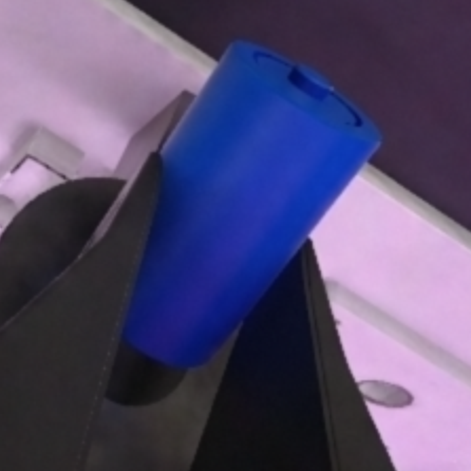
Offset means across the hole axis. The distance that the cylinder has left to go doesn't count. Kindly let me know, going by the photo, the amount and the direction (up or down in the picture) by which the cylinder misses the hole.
Up, 0.8 mm

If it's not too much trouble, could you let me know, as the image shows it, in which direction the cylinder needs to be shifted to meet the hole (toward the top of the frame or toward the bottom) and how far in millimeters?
Toward the bottom of the frame, 0.8 mm

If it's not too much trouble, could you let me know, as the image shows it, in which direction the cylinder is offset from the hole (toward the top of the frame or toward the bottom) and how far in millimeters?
Toward the top of the frame, 0.8 mm

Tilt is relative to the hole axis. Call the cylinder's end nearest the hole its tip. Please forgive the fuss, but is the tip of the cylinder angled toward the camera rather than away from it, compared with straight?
Yes

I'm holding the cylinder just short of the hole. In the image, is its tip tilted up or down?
Down

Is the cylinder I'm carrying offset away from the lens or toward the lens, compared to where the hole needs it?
It's offset away from the lens.

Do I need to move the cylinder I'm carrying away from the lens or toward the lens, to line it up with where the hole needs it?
I need to move it toward the lens.

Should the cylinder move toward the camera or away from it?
toward
